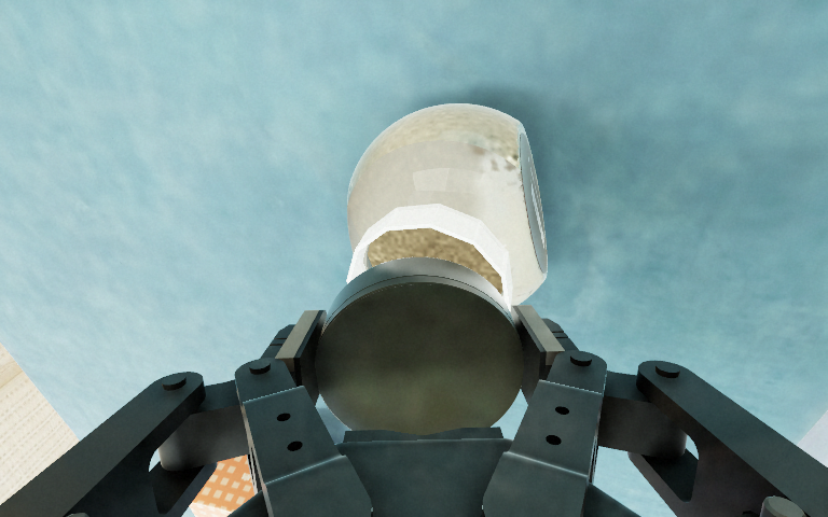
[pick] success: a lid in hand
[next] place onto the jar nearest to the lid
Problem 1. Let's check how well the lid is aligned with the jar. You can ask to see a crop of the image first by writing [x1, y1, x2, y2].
[310, 120, 590, 400]
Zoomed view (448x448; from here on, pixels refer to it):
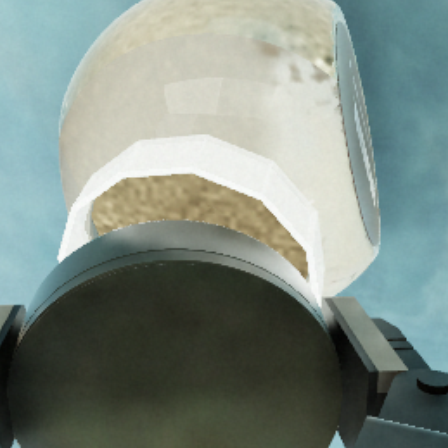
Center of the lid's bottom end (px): (173, 355)
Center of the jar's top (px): (184, 282)
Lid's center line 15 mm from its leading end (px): (175, 402)
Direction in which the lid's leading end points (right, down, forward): [-0.01, -0.43, 0.90]
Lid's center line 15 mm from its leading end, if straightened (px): (156, 409)
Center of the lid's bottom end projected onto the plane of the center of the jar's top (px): (185, 320)
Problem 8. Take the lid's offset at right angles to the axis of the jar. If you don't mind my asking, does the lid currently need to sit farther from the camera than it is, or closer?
closer
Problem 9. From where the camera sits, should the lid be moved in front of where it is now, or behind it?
in front
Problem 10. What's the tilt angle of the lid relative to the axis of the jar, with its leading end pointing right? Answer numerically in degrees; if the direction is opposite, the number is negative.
-12
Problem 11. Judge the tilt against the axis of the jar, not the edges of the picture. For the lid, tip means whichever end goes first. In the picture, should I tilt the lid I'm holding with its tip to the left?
No
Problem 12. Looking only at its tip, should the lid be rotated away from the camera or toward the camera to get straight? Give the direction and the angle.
Toward the camera, 13°
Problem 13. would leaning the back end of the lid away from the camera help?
yes
